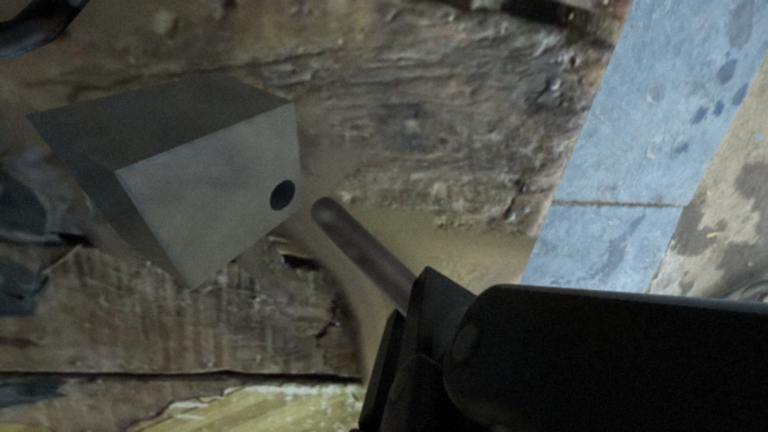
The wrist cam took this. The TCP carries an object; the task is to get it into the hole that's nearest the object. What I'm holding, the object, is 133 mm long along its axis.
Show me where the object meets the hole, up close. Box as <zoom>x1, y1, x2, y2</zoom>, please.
<zoom>250, 140, 430, 320</zoom>
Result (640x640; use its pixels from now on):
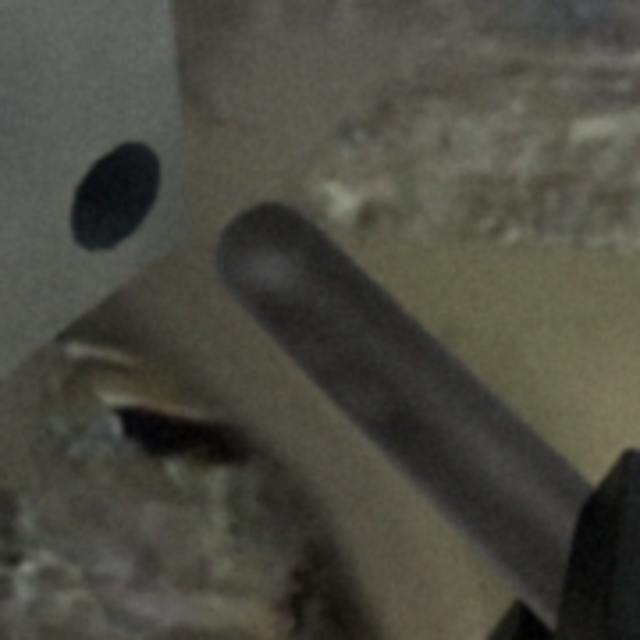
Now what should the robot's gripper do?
Swing the object's tail end 14° up in the image and 6° farther from the camera, pivoting on its leading end. Shift the object 3.1 mm down in the image and 0.7 mm closer to the camera. Then guide it straight in.
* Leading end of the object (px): (241,230)
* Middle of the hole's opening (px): (117,197)
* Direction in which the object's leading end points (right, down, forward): [-0.70, -0.59, 0.39]
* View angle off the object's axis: 56°
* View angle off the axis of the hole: 54°
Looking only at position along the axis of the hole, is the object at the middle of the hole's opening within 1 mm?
No
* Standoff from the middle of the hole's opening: 15.7 mm
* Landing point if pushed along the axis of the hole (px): (134,175)
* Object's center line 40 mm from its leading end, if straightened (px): (557,393)
